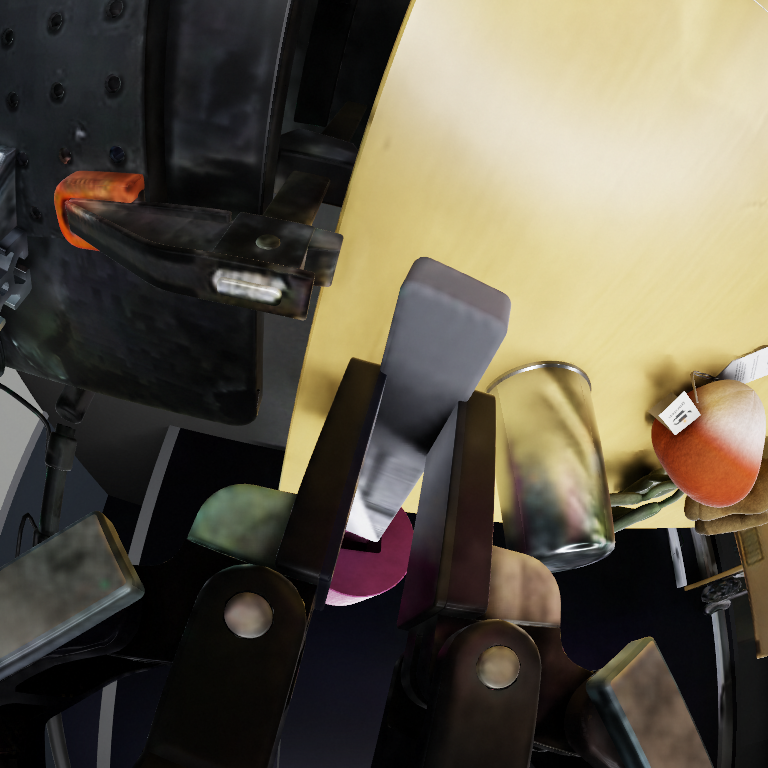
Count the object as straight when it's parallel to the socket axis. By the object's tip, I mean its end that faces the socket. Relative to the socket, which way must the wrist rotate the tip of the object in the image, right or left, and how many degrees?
Left, 7 degrees
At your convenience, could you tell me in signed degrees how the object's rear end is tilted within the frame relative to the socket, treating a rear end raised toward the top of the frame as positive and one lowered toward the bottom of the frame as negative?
-2°
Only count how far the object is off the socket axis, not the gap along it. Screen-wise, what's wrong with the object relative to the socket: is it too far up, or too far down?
It's too far up on the screen.
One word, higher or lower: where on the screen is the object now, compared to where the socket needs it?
higher
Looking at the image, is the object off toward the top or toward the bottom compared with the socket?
It's off toward the top of the image.
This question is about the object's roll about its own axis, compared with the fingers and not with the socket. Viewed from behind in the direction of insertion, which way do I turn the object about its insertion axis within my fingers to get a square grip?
Anticlockwise
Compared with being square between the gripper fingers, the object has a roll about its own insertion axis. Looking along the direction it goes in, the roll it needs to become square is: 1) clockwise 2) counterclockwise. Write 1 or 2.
2
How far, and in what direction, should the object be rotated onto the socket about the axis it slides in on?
16 degrees counterclockwise
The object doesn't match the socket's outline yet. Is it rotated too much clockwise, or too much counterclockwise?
It's rotated too much clockwise.
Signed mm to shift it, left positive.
1.2 mm
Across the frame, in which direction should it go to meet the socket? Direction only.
left
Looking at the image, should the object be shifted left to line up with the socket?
Yes
